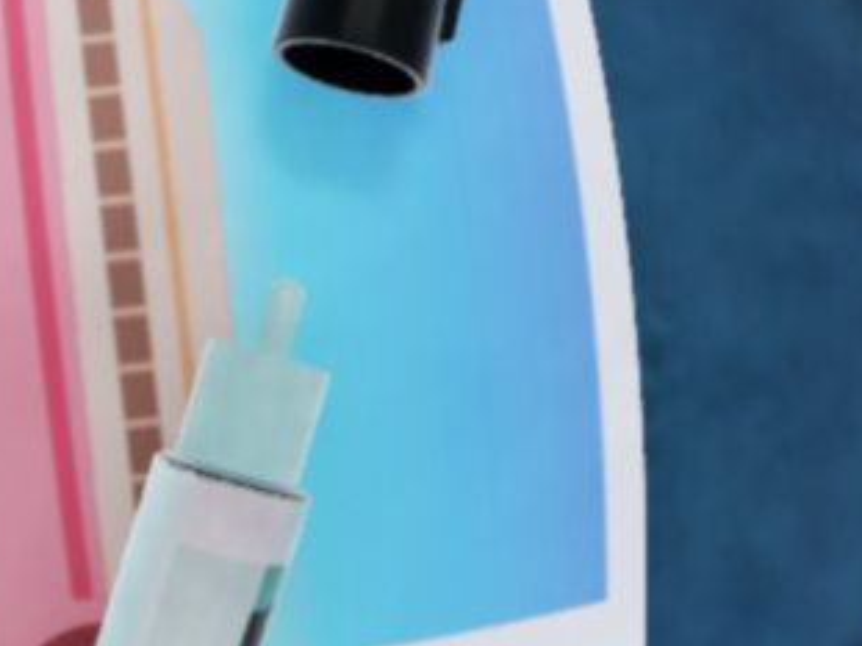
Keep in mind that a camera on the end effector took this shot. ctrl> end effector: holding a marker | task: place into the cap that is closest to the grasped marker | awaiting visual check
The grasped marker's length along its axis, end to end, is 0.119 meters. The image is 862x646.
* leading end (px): (291, 279)
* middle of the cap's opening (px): (348, 70)
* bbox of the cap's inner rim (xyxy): [281, 42, 416, 96]
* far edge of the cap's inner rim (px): (344, 89)
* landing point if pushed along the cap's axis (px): (344, 75)
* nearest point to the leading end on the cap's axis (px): (295, 278)
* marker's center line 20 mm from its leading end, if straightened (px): (236, 474)
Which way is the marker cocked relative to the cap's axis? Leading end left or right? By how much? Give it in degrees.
1 degree right
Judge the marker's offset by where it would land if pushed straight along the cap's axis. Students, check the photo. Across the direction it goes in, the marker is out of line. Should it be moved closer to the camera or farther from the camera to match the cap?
Closer
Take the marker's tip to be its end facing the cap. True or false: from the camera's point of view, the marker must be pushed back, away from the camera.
False
